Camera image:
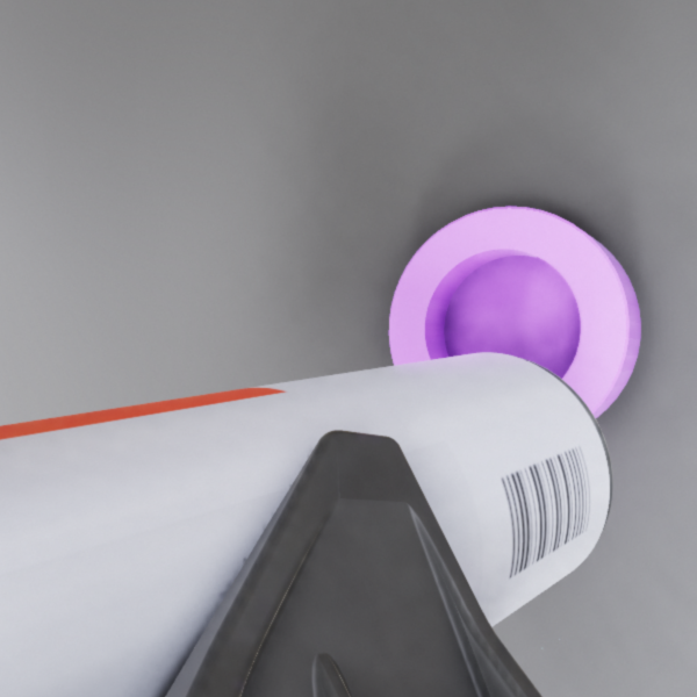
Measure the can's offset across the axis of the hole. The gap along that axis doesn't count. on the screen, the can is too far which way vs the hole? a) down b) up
a

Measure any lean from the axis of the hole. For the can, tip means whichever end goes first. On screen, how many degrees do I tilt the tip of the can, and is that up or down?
4°, down

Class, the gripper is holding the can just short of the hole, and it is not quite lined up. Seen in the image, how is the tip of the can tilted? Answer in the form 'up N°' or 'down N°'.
up 4°

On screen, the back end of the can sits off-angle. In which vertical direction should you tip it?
Up

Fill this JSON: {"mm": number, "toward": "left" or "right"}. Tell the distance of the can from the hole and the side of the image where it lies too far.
{"mm": 25, "toward": "right"}

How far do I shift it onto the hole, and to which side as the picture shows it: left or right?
25 mm to the left

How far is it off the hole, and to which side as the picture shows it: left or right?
25 mm to the right

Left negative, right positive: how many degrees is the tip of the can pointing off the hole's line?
13°

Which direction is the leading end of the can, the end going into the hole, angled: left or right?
right

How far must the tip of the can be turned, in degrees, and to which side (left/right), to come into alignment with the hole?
13 degrees, left
